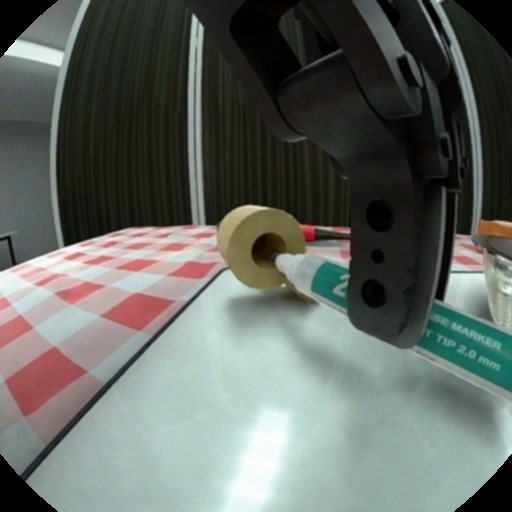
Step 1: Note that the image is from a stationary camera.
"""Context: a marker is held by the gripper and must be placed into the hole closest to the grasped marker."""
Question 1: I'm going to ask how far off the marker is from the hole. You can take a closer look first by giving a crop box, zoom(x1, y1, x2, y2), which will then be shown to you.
zoom(230, 180, 370, 320)
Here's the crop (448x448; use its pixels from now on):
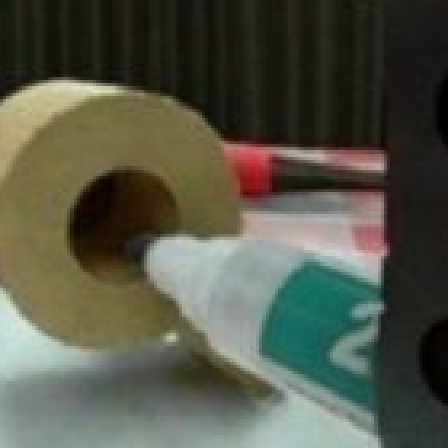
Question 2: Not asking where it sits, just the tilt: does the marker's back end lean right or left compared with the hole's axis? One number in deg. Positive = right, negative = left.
14
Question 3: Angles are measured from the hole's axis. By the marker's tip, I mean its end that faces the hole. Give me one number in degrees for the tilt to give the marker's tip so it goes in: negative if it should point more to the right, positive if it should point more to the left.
-14°
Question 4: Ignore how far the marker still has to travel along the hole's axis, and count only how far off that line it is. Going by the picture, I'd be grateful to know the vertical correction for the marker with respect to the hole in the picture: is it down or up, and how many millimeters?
Up, 2.4 mm
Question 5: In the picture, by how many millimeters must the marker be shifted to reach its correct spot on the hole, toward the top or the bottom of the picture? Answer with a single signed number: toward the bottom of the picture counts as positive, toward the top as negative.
-2.4 mm
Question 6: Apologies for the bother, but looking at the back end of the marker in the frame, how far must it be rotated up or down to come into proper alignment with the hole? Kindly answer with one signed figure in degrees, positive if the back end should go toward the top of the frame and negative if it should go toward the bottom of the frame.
+2°
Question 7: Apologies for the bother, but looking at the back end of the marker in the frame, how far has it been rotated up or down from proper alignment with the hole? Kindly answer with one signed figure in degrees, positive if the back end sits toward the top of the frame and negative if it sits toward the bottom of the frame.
-2°
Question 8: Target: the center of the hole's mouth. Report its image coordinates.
(125, 227)
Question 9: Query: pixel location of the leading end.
(128, 243)
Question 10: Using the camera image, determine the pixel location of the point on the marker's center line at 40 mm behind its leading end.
(333, 335)
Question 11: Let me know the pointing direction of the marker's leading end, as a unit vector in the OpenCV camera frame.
[-0.53, -0.26, 0.81]
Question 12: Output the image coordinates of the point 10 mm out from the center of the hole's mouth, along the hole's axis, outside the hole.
(151, 244)
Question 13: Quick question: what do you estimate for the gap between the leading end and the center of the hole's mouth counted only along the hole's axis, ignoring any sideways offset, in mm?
0.6 mm
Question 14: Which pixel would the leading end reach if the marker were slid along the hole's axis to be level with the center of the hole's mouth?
(126, 242)
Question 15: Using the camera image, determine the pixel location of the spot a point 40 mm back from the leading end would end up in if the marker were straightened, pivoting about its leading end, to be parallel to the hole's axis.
(268, 341)
